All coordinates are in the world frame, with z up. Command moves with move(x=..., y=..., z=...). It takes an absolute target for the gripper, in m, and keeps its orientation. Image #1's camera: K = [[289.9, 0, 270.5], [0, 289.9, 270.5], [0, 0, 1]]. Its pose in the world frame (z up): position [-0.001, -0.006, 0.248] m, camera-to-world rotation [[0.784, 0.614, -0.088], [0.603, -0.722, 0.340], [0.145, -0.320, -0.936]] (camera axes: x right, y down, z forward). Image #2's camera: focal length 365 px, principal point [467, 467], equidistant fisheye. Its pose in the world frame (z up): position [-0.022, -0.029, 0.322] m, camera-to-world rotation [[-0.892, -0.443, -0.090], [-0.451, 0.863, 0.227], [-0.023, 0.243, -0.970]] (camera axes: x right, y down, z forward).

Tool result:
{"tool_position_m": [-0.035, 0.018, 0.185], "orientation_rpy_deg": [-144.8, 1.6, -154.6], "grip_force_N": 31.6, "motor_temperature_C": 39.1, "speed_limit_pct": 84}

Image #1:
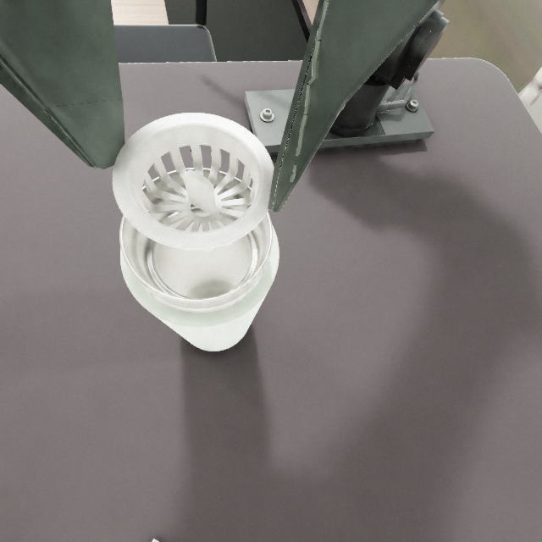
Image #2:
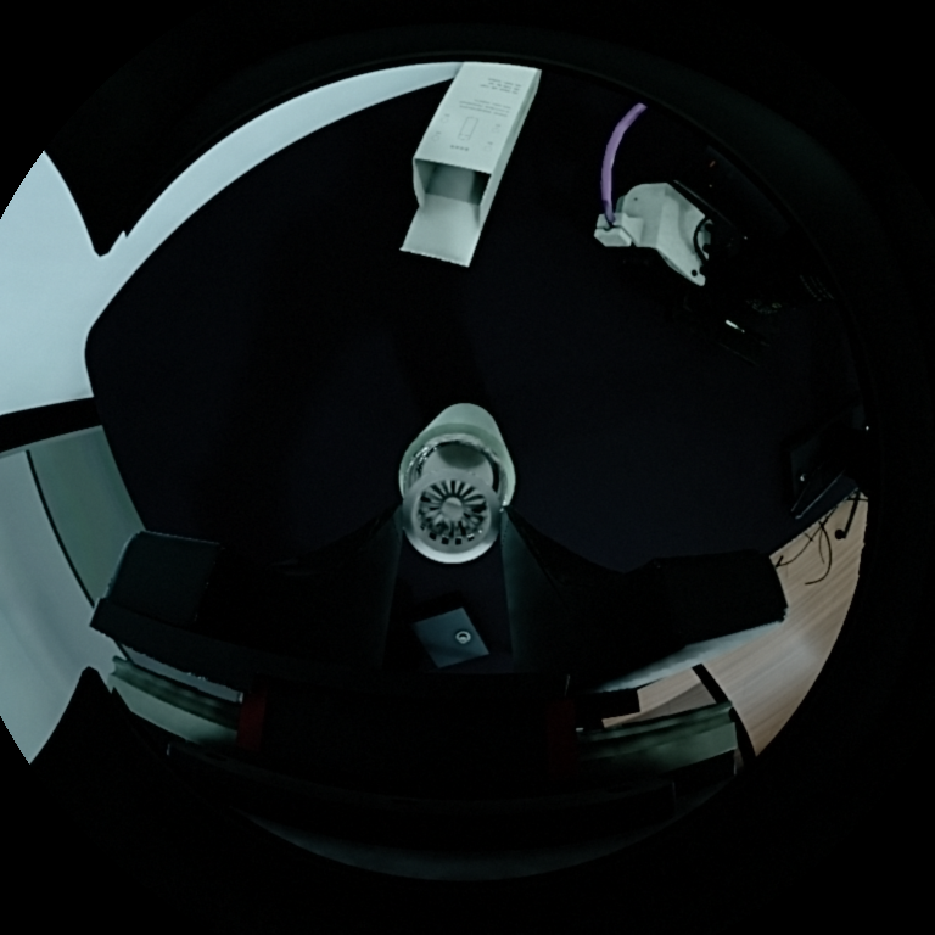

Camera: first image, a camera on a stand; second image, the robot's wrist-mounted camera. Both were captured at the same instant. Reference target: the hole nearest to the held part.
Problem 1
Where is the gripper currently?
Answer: [-0.035, 0.018, 0.185]
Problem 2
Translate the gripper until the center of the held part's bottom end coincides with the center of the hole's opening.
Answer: move(x=-0.033, y=0.014, z=0.179)
